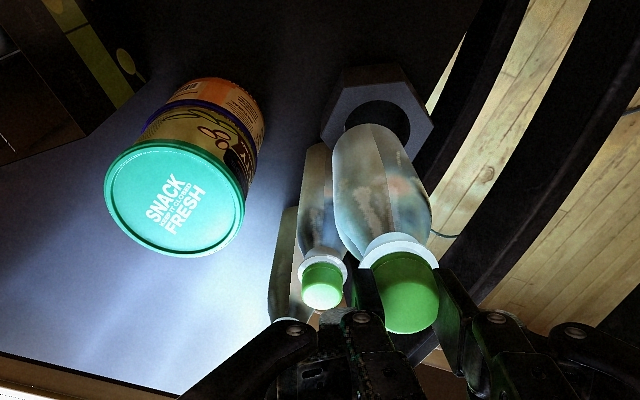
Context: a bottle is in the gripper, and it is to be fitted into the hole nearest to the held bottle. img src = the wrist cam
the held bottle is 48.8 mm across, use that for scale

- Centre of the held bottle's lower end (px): (367, 158)
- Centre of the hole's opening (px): (376, 132)
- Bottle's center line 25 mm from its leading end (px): (371, 171)
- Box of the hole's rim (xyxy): [343, 100, 410, 161]
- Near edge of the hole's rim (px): (372, 100)
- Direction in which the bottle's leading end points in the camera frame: [0.02, -0.41, 0.91]
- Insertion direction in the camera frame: [0.03, -0.55, 0.83]
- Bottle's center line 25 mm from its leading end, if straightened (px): (370, 176)
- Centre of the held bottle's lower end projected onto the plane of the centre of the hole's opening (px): (364, 134)
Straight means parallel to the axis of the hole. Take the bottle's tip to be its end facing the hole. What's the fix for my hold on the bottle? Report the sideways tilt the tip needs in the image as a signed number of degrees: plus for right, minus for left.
3°
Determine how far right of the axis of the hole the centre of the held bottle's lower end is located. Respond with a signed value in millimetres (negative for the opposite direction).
-9.2
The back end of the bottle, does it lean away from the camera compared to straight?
No
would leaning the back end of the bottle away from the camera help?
yes
